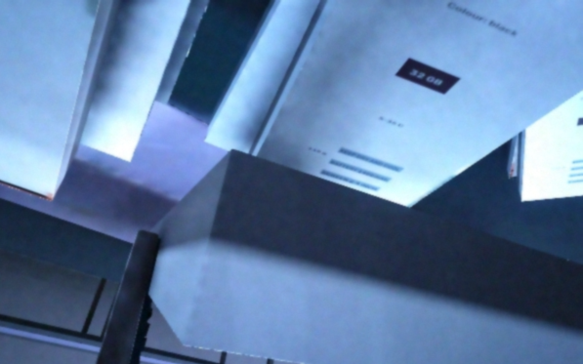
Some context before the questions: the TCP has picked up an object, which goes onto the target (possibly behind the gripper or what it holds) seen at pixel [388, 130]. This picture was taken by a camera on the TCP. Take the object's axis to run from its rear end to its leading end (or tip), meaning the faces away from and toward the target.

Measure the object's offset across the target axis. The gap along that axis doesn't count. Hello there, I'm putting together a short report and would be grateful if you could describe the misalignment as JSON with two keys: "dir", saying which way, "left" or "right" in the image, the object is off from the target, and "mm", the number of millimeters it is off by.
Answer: {"dir": "left", "mm": 33.4}

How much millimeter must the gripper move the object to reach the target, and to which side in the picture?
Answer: 33.4 mm to the right

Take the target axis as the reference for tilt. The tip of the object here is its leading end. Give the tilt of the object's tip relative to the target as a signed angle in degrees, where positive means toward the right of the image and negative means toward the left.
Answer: +6°

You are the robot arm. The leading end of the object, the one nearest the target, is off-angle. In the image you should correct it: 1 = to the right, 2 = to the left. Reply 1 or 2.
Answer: 2

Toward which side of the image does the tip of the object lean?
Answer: Right

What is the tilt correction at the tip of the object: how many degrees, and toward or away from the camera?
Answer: 15° away from the camera

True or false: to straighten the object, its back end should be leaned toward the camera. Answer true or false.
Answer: true

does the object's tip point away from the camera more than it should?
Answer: no
